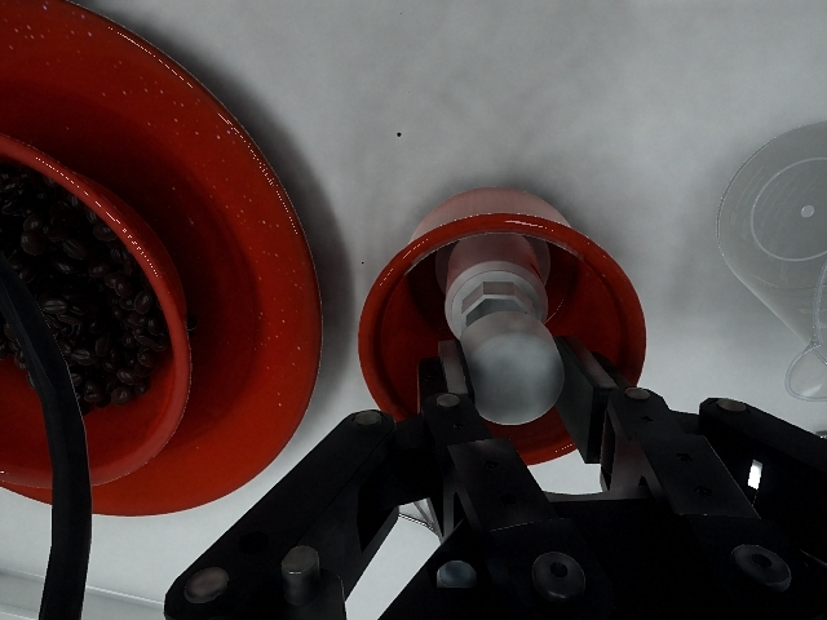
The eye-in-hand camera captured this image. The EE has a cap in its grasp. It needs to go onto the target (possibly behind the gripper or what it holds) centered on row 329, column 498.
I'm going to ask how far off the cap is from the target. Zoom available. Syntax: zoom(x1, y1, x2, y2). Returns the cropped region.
zoom(400, 260, 560, 420)
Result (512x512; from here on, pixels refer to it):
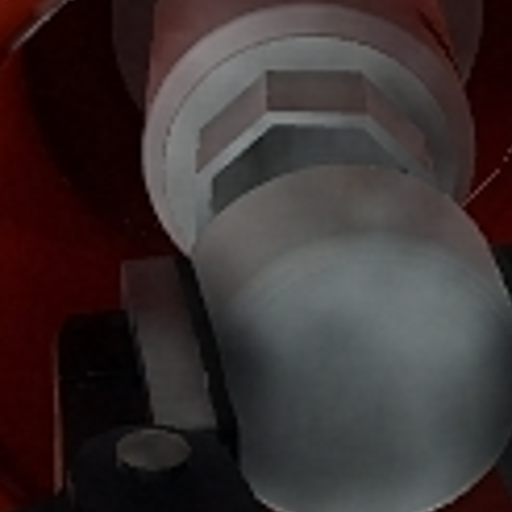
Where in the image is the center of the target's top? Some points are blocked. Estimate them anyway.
(315, 222)
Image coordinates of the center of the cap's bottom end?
(335, 318)
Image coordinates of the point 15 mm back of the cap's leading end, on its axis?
(366, 392)
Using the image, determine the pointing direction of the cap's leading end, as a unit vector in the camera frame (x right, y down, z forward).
[-0.03, -0.35, 0.94]
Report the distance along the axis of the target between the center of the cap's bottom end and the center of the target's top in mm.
17 mm
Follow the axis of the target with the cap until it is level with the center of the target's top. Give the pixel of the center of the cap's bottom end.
(327, 241)
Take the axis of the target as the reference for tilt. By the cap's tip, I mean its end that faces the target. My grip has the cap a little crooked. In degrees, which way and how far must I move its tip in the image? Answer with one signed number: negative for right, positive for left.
-8°
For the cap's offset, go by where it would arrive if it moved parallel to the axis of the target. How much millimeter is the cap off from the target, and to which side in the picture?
1 mm to the right
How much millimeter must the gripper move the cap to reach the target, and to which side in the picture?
1 mm to the left
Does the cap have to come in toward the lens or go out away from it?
in
